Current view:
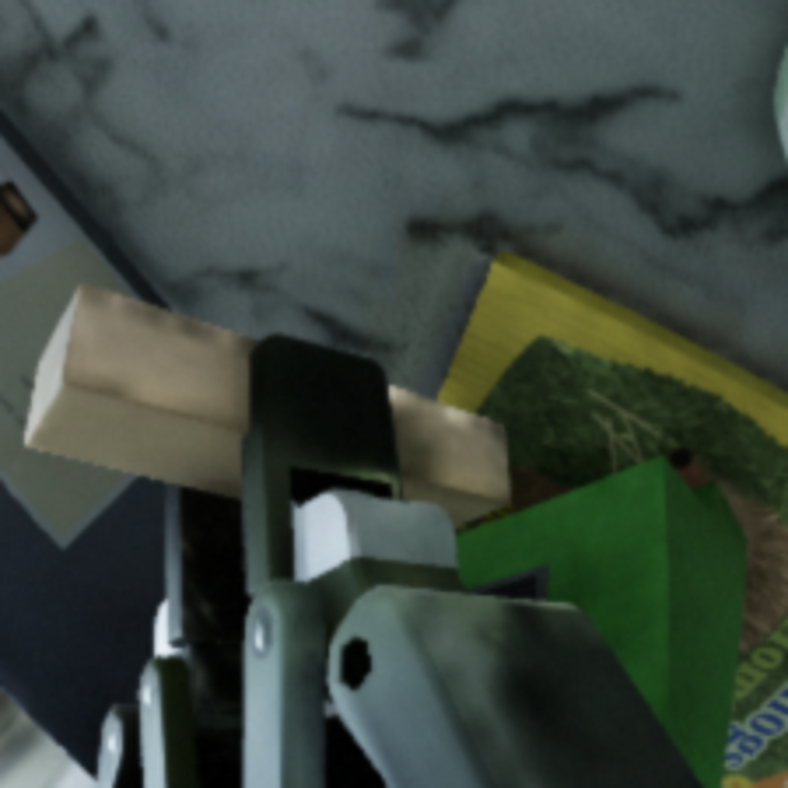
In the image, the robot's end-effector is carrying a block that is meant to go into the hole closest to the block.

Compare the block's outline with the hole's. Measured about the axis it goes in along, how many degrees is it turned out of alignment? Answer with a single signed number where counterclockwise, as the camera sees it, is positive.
-6.1 degrees

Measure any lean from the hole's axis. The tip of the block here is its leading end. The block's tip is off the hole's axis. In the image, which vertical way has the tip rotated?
Up

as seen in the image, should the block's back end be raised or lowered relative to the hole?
it should be raised.

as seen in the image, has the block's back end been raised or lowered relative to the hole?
it's been lowered.

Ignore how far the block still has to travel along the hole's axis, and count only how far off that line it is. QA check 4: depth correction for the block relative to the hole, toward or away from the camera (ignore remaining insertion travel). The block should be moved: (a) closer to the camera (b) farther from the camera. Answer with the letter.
b

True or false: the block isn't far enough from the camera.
True

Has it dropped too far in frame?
No

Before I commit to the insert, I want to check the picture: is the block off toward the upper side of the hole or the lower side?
It's off toward the upper side in the picture.
